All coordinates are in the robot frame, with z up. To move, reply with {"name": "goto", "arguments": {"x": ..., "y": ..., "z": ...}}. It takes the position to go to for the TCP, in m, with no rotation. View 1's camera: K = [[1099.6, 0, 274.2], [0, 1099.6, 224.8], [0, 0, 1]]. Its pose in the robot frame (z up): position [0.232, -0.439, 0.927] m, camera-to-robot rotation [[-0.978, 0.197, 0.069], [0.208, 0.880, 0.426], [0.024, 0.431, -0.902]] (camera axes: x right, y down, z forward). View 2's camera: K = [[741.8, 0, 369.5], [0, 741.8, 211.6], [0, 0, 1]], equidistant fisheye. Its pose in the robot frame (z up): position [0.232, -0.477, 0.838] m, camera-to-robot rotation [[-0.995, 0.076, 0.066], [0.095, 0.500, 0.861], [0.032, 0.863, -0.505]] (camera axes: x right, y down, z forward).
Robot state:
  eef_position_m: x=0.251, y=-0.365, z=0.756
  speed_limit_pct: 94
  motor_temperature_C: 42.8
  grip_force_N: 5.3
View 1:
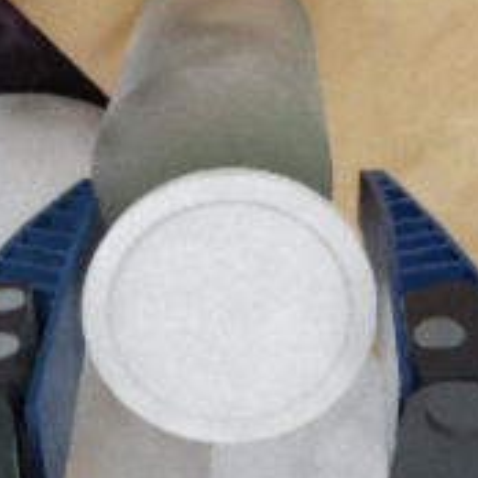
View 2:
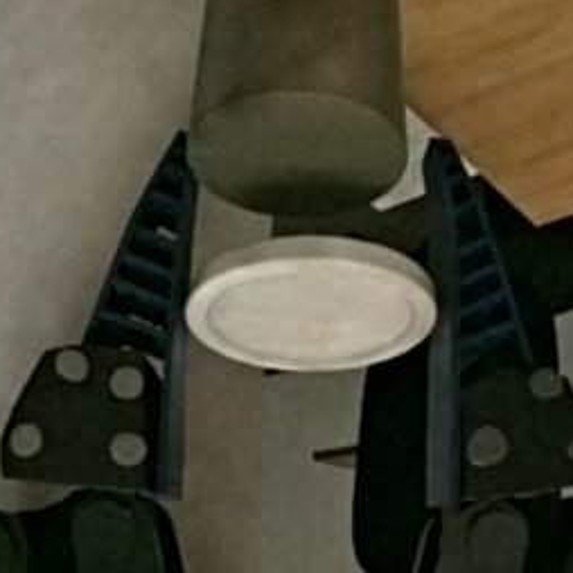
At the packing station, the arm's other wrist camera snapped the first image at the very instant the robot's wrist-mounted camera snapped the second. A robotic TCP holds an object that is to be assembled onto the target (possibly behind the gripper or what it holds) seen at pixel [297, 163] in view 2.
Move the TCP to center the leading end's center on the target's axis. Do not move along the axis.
{"name": "goto", "arguments": {"x": 0.252, "y": -0.376, "z": 0.756}}
